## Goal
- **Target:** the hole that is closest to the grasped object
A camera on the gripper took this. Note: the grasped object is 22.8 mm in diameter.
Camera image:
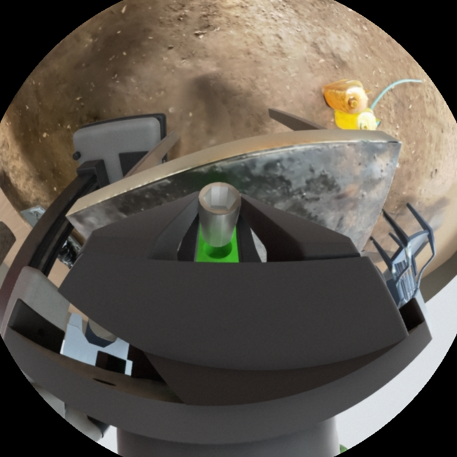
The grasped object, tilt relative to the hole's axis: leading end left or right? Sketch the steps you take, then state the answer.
Leading end at [217, 233]
30 mm back along its center line: [219, 206]
If it were straight, that would be at [216, 197]
The difference has a component of 2.6 px right
At about 1.78 px/mm, that's 2.6 / 1.78 = 1.5 mm
Its back end leans asin(1.5 / 30) = 3° that way, so its leading end points left
Answer: Left

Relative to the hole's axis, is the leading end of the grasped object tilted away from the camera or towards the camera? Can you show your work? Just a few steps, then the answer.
Leading end at [217, 233]
30 mm back along its center line: [219, 206]
If it were straight, that would be at [216, 197]
The difference has a component of 7.5 px towards the camera
At about 1.06 px/mm, that's 7.5 / 1.06 = 7.1 mm
Its back end leans asin(7.1 / 30) = 14° that way, so its leading end points away from the camera
Answer: Away

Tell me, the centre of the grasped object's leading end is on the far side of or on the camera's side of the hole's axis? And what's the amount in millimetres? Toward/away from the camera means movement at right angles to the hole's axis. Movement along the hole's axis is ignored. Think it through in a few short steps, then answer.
Leading end at [217, 233], hole at [217, 246]
Gap along the axis ≈ 25.3 mm
Pushed straight in, it lands at [217, 254]
Its miss has a component of 7.8 px towards the camera
Scale that way ≈ 0.97 px/mm
Offset = 7.8 / 0.97 = 8.0 mm
Answer: Camera's side, 8.0 mm
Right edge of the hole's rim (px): [232, 246]
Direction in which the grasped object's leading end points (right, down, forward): [-0.09, 0.51, 0.85]
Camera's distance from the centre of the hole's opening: 14.5 cm
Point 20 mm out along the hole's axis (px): [217, 230]
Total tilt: 14°
